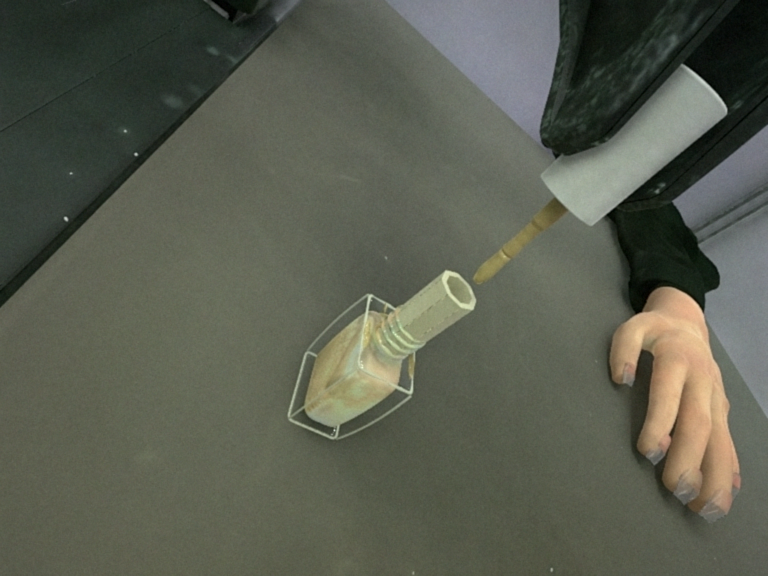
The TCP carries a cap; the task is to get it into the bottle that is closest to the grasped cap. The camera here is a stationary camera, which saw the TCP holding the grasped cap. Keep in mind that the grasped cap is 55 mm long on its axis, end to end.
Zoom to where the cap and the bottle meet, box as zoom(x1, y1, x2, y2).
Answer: zoom(390, 190, 570, 370)
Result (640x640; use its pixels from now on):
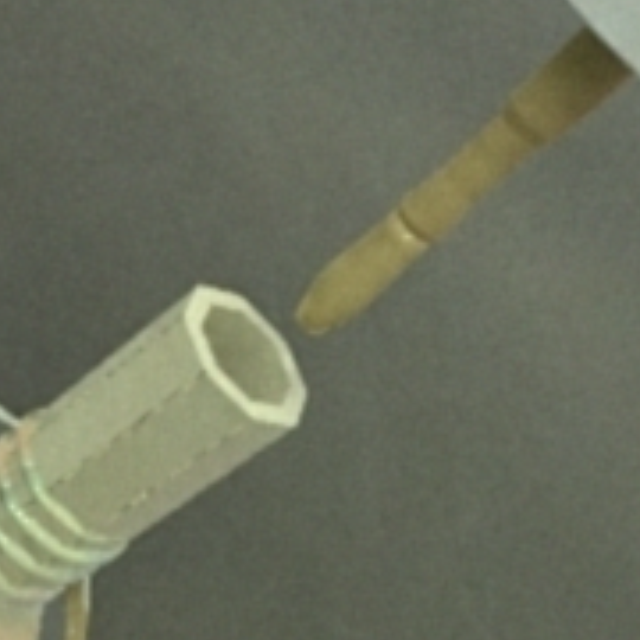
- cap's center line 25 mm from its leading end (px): (598, 60)
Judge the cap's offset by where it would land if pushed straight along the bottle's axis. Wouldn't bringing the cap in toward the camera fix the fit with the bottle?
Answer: Yes
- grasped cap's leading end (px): (306, 322)
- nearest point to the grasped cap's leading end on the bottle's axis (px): (268, 338)
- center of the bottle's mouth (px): (246, 355)
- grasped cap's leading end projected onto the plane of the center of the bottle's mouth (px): (284, 338)
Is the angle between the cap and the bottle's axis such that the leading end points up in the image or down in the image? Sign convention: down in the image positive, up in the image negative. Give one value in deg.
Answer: 5
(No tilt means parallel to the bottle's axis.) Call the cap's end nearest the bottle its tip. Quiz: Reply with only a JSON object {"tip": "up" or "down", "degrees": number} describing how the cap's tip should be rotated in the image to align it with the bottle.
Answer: {"tip": "up", "degrees": 5}
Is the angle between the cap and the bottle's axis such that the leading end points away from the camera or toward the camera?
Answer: toward
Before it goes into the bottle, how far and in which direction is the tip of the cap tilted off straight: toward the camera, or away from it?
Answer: 4° toward the camera
